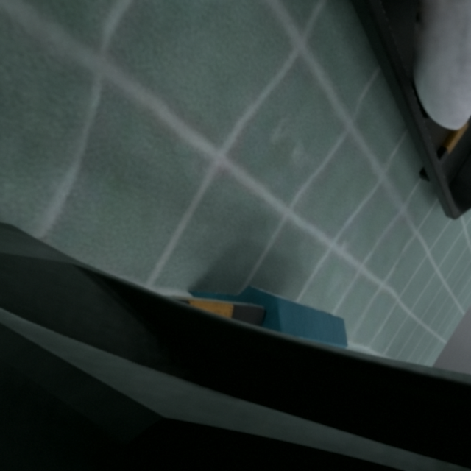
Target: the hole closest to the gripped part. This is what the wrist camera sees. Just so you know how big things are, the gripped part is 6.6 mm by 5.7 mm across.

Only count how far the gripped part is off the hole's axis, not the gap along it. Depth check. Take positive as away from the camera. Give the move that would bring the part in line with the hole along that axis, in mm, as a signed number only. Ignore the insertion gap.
+2.5
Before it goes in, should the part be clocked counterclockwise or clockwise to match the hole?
clockwise
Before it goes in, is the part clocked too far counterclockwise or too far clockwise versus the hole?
counterclockwise
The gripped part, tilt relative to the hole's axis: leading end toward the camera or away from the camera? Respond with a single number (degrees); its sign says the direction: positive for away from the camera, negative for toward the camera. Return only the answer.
2
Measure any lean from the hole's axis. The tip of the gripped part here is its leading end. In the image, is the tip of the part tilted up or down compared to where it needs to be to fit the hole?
up
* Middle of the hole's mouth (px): (251, 319)
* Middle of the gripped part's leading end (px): (254, 316)
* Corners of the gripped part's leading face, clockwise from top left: (247, 302), (266, 307), (261, 331), (243, 326)
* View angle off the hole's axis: 29 deg
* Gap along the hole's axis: 3.4 mm
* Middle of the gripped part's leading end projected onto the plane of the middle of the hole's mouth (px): (260, 318)
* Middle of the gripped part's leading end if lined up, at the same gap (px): (245, 318)
